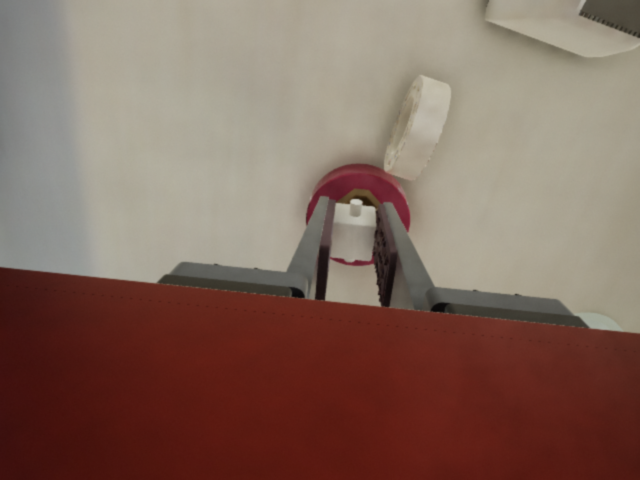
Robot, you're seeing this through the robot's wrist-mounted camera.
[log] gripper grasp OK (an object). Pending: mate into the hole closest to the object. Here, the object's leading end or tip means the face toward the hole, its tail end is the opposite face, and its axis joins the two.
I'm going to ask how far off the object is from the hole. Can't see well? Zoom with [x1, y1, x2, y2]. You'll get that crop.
[270, 60, 480, 270]
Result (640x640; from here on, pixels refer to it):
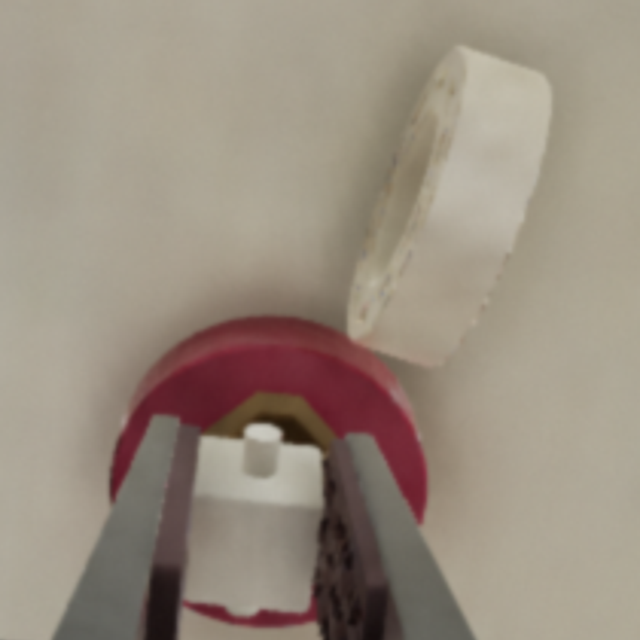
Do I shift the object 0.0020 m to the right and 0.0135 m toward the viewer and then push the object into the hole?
No. That move goes the wrong way. Swing the object's tail end 3 degrees toward the viewer, pivoting on its leading end. Move the object 0.0020 m to the right and 0.0135 m away from the viewer. Then push it straight in.
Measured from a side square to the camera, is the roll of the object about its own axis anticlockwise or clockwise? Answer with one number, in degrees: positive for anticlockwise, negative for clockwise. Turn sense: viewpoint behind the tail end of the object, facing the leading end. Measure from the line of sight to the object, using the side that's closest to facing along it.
-4
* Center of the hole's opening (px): (266, 496)
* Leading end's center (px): (253, 491)
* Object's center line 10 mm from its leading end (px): (251, 528)
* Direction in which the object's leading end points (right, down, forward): [0.09, -0.54, 0.84]
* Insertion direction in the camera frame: [0.09, -0.49, 0.87]
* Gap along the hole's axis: 0.0255 m
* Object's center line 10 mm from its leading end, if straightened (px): (252, 524)
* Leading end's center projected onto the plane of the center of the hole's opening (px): (255, 420)
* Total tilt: 3 degrees
